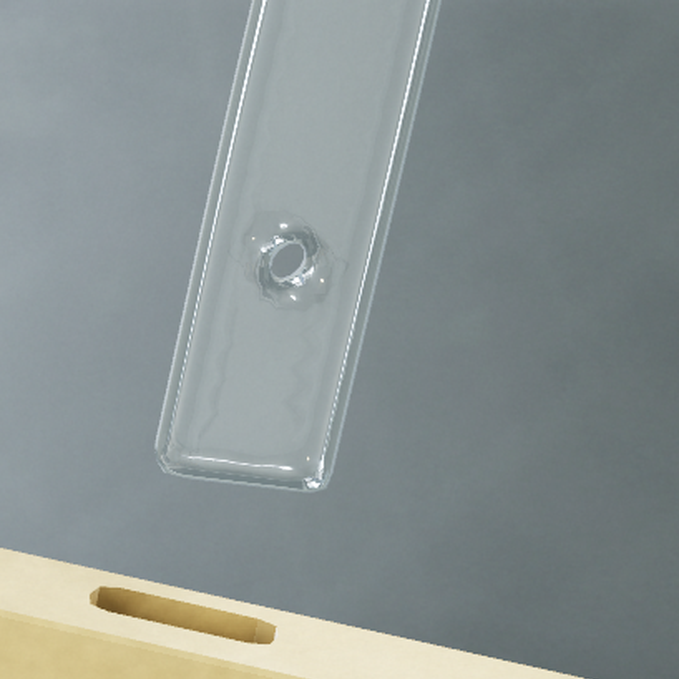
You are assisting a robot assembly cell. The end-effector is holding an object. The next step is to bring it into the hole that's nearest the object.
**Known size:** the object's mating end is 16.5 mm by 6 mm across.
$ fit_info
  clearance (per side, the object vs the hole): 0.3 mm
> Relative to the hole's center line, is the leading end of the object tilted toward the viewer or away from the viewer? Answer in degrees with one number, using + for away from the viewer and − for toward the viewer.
-5
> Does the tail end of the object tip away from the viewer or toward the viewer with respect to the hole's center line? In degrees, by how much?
away, 5°
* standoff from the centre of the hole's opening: 12.9 mm
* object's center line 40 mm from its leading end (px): (330, 33)
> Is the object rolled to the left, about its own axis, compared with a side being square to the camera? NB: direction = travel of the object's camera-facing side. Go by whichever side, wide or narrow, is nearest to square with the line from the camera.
no
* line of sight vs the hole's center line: 70°
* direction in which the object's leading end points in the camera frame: [-0.17, 0.95, 0.26]
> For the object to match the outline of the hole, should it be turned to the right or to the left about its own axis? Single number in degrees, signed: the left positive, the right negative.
23
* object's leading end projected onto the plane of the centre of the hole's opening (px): (211, 618)
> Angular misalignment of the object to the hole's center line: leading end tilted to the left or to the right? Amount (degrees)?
0°
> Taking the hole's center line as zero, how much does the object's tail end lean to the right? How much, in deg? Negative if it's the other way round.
0
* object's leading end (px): (238, 483)
